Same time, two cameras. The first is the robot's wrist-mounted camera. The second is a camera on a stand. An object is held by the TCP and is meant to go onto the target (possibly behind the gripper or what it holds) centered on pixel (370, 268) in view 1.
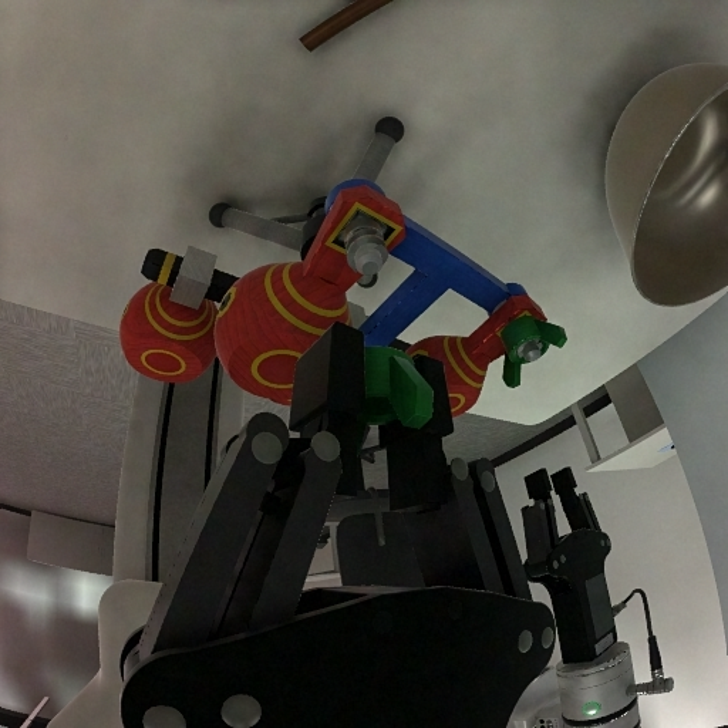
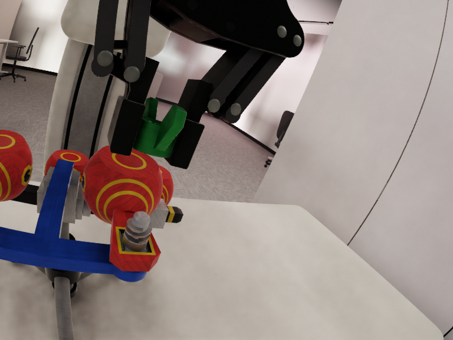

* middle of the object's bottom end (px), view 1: (374, 366)
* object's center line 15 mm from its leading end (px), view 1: (376, 428)
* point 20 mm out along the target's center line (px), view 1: (382, 328)
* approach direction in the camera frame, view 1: [-0.12, -0.82, 0.56]
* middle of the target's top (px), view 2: (142, 214)
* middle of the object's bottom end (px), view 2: (148, 149)
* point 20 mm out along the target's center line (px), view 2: (155, 170)
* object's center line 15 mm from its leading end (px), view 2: (161, 111)
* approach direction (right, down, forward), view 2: [-0.39, 0.87, 0.31]
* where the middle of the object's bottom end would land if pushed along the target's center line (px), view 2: (133, 202)
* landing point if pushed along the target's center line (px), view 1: (361, 290)
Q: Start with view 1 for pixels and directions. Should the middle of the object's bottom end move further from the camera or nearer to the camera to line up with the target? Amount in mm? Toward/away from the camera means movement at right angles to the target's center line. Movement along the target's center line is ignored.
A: nearer, 7.3 mm
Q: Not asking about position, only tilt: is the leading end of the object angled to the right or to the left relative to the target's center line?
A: right
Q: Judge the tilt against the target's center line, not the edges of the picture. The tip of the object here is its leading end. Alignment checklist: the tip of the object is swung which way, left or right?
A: right
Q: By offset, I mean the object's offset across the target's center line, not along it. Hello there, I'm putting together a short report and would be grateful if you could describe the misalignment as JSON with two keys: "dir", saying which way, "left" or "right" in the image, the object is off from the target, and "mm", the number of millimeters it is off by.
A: {"dir": "left", "mm": 3.3}
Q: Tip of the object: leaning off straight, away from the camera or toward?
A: Toward
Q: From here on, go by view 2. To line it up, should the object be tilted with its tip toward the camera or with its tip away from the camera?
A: Tilt it 8° with its tip away from the camera.
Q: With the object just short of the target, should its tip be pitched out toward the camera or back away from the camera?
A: Back away from the camera
